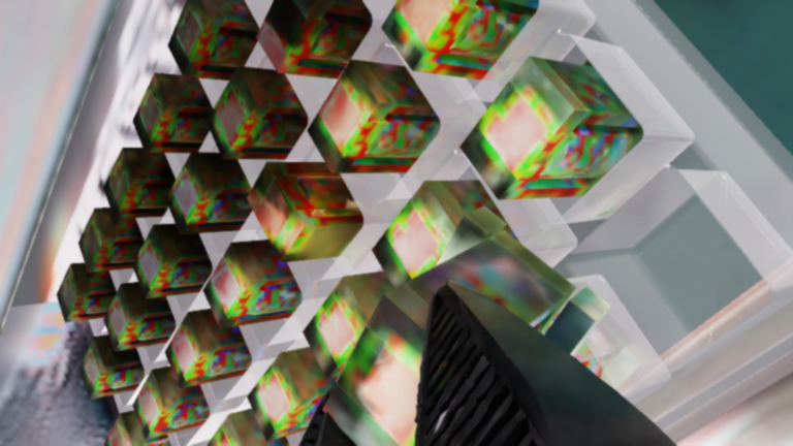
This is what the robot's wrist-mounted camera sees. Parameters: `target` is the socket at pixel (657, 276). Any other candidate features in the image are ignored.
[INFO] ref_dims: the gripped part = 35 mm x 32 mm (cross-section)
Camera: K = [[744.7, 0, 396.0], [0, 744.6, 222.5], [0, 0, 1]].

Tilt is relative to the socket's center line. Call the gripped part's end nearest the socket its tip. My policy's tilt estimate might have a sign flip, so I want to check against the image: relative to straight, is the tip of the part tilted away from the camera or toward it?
The tip is tilted away from the camera.
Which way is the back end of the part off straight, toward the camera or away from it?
Toward the camera, by 7°.
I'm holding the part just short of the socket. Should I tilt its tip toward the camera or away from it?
Toward the camera.
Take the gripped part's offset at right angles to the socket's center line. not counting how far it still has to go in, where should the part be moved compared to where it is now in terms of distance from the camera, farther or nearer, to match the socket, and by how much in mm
nearer, 18 mm
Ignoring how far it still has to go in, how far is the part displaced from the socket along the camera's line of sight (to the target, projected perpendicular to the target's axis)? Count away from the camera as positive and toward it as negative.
+18 mm
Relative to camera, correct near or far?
Near
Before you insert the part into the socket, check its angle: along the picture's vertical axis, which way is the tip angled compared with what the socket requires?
Up
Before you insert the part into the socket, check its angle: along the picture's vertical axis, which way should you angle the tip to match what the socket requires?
Down
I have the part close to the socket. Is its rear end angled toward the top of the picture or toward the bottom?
Bottom
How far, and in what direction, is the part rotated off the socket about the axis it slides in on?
12 degrees counterclockwise
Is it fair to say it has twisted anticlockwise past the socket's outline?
Yes
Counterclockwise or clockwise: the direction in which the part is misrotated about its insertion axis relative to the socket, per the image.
counterclockwise
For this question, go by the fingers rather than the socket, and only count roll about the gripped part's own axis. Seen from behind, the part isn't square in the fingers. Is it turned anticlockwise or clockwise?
anticlockwise
